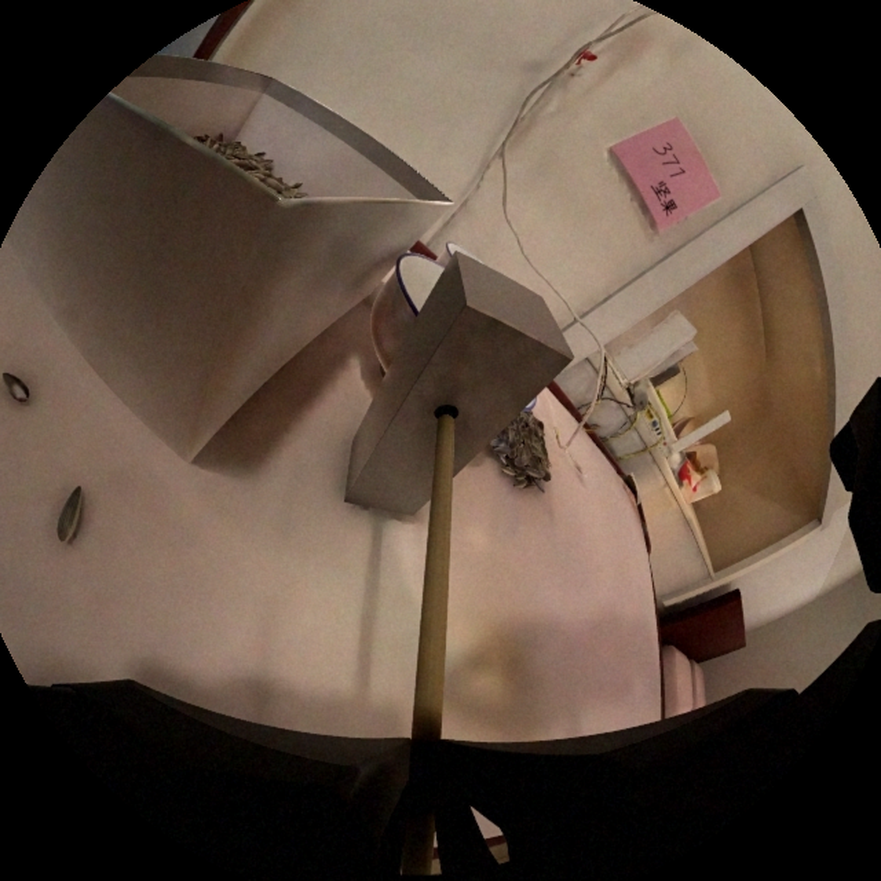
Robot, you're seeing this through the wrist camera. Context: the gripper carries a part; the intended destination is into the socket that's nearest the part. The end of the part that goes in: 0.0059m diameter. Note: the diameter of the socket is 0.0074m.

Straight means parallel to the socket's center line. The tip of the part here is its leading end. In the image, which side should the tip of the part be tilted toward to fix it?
Left
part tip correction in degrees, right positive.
-5
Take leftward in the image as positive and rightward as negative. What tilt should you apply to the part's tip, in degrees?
5°
